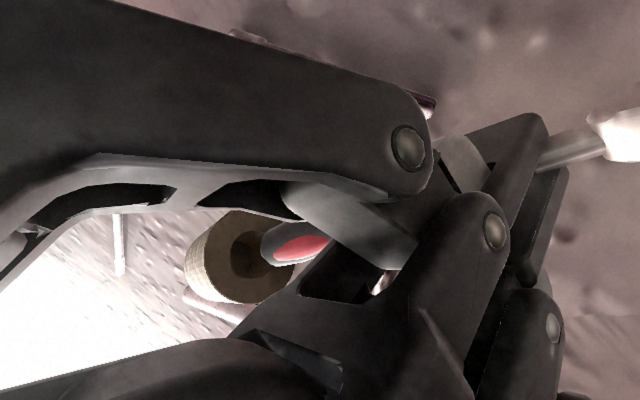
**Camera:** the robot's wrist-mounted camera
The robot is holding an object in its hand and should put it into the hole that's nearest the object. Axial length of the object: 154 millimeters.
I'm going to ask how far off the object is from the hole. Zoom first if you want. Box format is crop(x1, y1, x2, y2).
crop(190, 180, 340, 330)
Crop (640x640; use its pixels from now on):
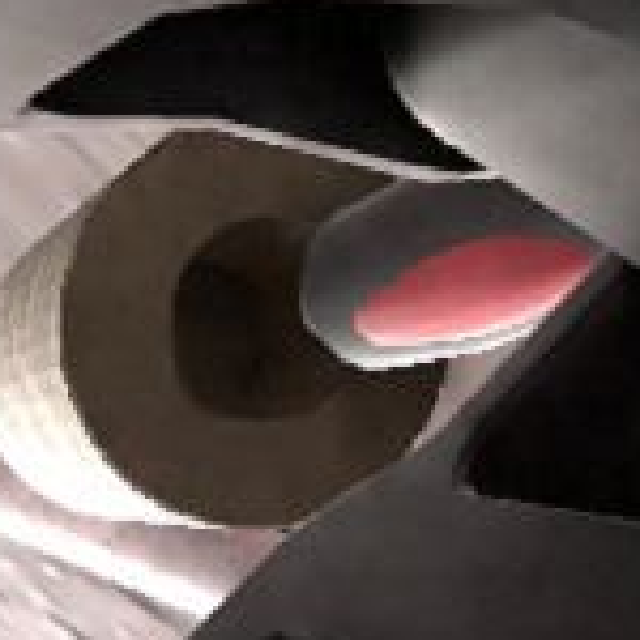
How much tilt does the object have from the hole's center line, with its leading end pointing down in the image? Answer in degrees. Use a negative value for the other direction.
1
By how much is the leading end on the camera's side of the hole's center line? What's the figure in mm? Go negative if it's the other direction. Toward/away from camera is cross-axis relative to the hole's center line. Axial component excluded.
-6.2
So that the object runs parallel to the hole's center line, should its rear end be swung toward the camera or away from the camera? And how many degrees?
13° toward
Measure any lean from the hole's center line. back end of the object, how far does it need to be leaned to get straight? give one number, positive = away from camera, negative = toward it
-13°
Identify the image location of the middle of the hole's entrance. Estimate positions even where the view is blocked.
(272, 316)
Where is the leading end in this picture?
(335, 299)
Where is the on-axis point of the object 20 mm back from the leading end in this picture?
(447, 260)
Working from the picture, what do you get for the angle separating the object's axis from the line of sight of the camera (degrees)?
35
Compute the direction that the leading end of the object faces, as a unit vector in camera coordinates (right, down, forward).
[-0.67, 0.30, 0.68]
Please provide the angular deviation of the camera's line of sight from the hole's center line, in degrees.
20
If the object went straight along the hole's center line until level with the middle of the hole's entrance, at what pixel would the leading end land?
(324, 302)
